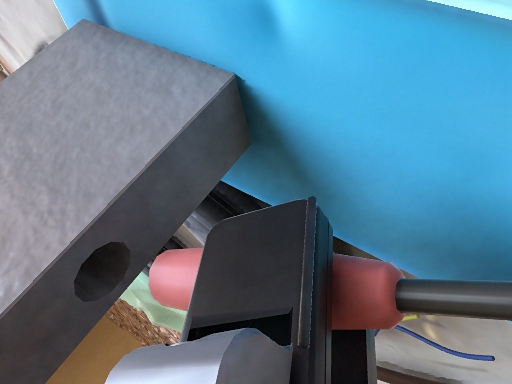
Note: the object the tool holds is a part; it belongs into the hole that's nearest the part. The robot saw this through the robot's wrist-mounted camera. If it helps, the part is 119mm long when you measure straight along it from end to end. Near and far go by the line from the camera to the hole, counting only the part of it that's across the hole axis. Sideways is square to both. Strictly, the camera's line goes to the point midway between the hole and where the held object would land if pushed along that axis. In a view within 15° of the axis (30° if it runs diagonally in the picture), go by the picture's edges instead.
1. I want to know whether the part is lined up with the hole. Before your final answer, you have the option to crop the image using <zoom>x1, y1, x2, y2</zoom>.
<zoom>50, 170, 220, 340</zoom>
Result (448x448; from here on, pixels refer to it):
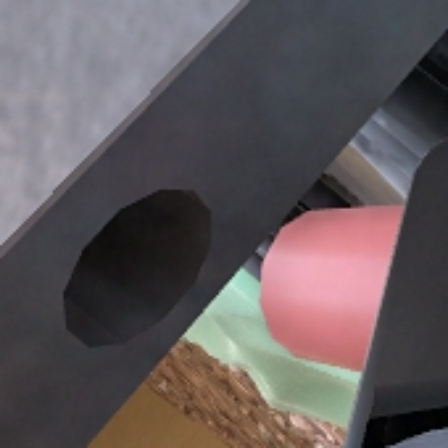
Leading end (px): (300, 283)
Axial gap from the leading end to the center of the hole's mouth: 13.2 mm
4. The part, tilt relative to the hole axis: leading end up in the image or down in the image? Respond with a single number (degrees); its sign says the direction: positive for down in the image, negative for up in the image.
19
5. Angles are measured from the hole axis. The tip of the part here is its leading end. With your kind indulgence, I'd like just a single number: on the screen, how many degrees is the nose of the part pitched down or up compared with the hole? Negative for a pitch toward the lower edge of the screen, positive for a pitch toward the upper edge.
-19°
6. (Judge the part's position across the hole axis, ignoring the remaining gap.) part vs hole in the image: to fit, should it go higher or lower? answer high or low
low
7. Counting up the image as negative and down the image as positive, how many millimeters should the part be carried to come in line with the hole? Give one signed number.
+6.4 mm
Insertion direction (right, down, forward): [-0.80, -0.41, 0.44]
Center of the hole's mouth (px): (142, 268)
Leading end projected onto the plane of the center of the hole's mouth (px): (193, 209)
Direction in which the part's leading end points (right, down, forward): [-0.81, 0.07, 0.58]
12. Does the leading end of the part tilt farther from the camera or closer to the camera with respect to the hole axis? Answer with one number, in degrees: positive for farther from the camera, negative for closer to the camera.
22
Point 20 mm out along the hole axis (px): (309, 392)
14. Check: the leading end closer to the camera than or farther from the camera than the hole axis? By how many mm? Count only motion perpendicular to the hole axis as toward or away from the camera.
Farther, 0.5 mm
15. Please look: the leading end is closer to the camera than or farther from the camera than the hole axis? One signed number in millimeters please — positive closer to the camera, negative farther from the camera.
-0.5
